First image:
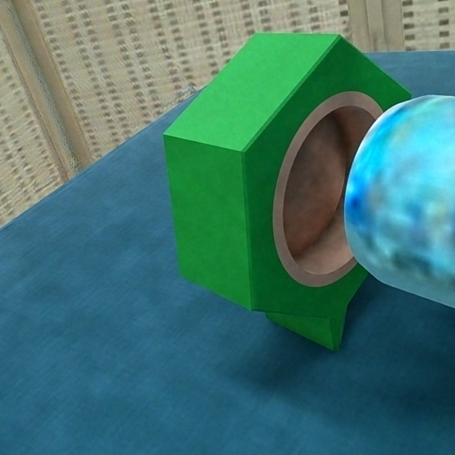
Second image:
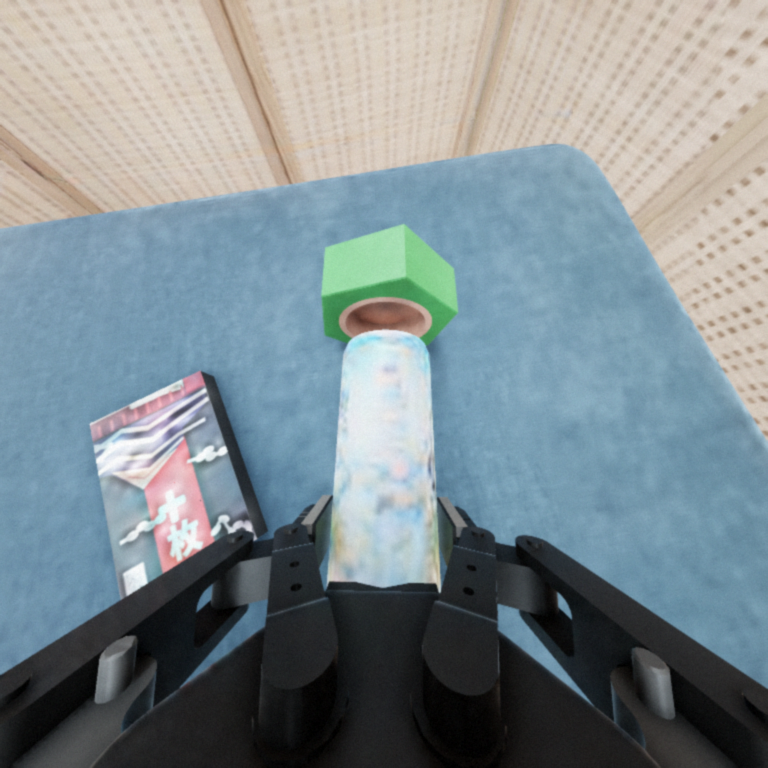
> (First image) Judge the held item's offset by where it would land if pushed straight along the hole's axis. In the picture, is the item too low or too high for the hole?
It's too high in the picture.

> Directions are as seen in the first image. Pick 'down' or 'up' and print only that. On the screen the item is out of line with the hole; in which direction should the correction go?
down

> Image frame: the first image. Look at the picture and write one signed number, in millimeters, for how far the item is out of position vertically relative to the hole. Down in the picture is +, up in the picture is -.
-5 mm

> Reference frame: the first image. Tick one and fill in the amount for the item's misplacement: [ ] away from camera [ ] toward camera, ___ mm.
Toward camera, 3 mm

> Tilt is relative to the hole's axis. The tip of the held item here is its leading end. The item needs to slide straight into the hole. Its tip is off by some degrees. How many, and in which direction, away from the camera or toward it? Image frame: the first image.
2 degrees, away from the camera.

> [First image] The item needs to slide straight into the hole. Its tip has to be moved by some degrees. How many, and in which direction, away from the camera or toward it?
2 degrees, toward the camera.
